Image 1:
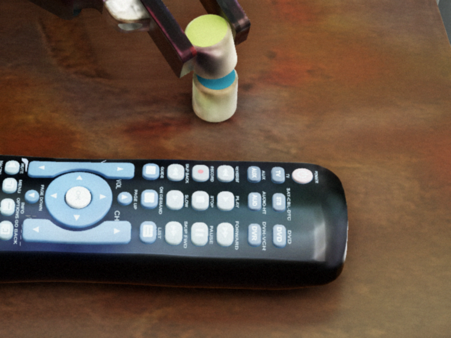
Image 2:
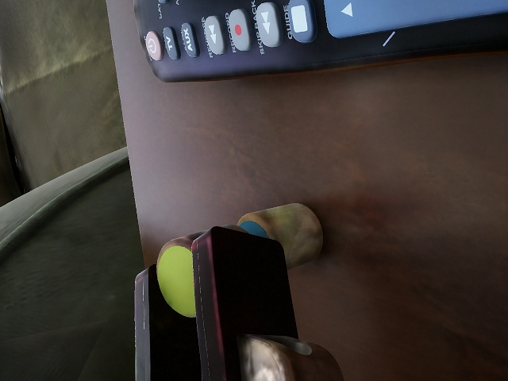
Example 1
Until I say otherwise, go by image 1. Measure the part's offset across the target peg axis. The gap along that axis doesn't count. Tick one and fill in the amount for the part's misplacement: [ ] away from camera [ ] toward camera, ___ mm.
Away from camera, 1.6 mm

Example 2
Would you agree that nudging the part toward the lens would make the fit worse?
No

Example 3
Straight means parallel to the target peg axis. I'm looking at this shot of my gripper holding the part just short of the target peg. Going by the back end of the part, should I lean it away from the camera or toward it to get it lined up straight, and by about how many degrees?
Away from the camera, 1.8°

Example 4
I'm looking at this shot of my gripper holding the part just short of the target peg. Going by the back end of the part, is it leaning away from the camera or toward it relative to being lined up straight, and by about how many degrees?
Toward the camera, 1.8°

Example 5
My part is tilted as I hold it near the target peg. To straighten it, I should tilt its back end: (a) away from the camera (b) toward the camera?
a

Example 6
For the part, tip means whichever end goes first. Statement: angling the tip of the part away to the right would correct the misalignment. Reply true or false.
false

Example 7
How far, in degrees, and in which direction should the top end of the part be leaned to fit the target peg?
9.7° to the right
